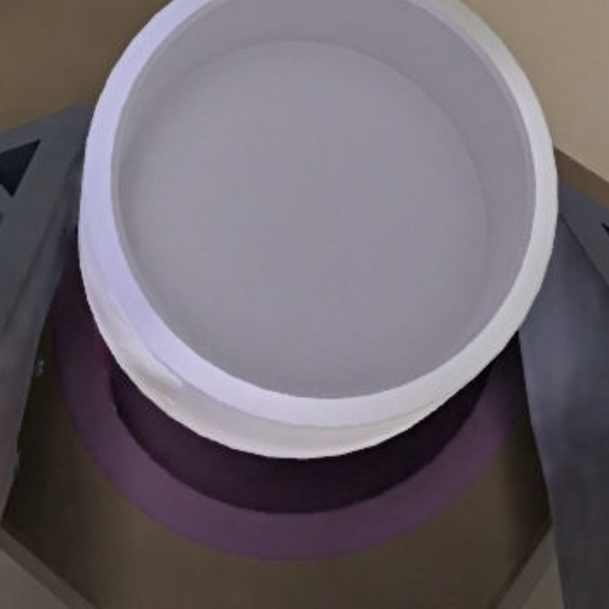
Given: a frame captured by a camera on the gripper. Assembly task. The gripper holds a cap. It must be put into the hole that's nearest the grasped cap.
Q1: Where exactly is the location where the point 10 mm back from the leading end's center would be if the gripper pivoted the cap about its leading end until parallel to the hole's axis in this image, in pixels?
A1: (287, 167)
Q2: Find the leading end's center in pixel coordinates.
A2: (296, 231)
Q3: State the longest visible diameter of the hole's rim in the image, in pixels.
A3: 411 px
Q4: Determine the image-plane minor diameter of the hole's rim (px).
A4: 395 px
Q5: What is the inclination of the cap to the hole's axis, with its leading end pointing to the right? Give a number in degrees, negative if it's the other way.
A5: -9
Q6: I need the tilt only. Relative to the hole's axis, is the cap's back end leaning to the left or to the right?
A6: right
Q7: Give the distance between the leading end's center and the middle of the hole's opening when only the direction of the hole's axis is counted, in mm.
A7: 21 mm
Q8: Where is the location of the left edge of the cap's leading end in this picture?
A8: (78, 261)
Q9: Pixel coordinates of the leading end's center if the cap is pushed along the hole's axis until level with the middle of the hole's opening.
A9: (312, 339)
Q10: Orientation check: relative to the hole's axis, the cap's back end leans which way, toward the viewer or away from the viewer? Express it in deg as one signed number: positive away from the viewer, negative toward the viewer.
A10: -10
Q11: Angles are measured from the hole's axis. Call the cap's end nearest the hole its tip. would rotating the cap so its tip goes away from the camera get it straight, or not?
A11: no
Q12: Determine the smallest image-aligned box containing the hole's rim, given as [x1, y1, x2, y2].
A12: [94, 112, 501, 513]
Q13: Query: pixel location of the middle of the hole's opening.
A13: (297, 301)
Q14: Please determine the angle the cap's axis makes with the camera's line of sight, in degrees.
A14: 14°
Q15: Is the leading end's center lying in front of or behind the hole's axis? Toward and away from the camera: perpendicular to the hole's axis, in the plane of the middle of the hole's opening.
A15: in front
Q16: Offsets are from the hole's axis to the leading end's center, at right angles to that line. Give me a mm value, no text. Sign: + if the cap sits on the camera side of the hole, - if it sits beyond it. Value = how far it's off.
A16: 3
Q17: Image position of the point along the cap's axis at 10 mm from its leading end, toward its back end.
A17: (316, 192)
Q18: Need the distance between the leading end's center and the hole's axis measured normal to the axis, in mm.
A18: 3 mm
